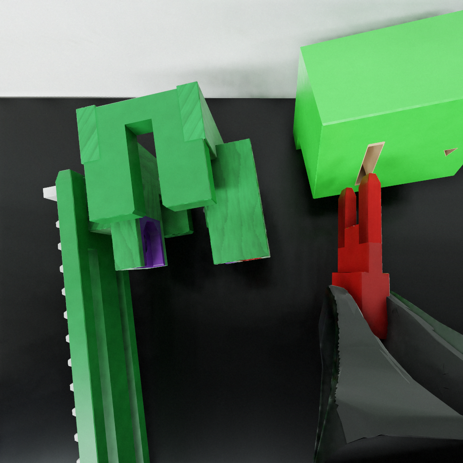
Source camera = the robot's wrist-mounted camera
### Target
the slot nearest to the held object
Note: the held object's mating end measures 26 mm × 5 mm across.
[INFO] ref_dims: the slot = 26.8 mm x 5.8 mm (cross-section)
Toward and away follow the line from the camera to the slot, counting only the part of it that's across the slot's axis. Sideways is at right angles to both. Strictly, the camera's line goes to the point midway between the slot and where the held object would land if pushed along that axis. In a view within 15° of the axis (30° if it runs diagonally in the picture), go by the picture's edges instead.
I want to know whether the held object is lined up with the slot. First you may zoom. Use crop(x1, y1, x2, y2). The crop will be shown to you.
crop(213, 90, 463, 340)
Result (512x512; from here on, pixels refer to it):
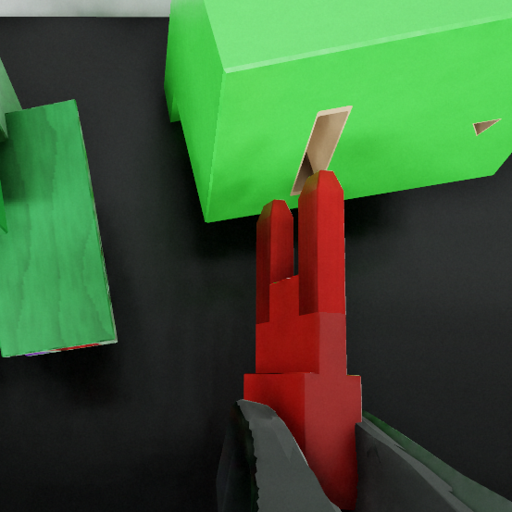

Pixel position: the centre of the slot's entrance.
[318, 155]

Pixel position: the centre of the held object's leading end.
[295, 189]

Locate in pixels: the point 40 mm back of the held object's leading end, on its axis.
[296, 395]

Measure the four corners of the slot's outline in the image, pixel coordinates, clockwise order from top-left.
[317, 116], [349, 110], [318, 187], [292, 192]

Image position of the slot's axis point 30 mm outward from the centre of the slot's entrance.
[362, 282]

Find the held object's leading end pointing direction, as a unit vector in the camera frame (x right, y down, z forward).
[0.05, -0.99, 0.14]

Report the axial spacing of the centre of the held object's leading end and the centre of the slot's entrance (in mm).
11 mm

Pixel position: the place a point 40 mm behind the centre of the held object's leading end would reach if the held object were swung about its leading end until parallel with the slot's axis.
[358, 386]

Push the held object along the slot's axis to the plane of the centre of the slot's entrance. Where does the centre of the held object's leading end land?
[281, 143]

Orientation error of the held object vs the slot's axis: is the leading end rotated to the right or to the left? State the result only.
Right

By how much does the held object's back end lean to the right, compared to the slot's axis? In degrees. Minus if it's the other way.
-16

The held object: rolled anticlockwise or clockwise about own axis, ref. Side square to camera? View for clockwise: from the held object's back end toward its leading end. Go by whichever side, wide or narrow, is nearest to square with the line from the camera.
Clockwise

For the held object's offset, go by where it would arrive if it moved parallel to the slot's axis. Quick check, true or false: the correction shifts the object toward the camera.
False

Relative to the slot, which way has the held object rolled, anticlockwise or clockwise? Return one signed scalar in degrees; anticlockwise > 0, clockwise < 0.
-14

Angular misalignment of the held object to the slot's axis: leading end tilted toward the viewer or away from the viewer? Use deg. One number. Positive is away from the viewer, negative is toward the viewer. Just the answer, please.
-11

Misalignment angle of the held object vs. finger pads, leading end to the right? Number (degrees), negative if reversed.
0
